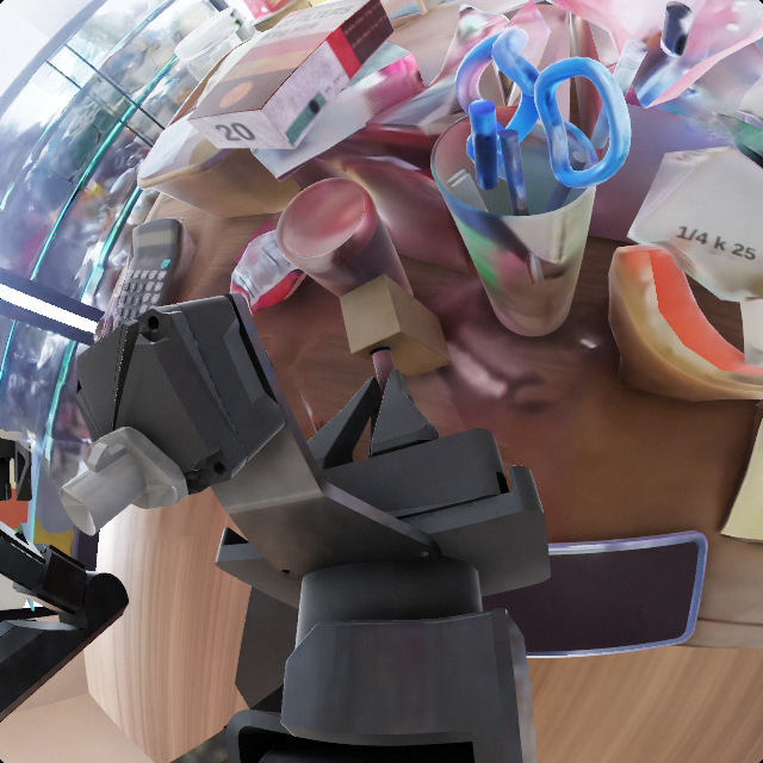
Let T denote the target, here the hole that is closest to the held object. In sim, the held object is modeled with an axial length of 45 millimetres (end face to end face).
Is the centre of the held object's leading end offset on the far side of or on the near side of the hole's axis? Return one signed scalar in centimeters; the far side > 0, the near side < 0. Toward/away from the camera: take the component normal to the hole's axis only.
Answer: -0.47
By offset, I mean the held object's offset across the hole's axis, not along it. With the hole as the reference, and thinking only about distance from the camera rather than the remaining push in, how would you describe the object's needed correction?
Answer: Further from the camera
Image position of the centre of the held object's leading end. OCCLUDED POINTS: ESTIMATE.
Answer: (381, 353)
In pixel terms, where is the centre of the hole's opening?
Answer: (380, 351)
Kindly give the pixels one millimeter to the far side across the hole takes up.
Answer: 0.7
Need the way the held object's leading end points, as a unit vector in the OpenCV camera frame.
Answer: [-0.23, -0.93, 0.30]
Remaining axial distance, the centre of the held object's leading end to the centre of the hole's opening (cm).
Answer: 0.35 cm
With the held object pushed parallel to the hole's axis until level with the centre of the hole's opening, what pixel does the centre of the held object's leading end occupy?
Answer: (380, 347)
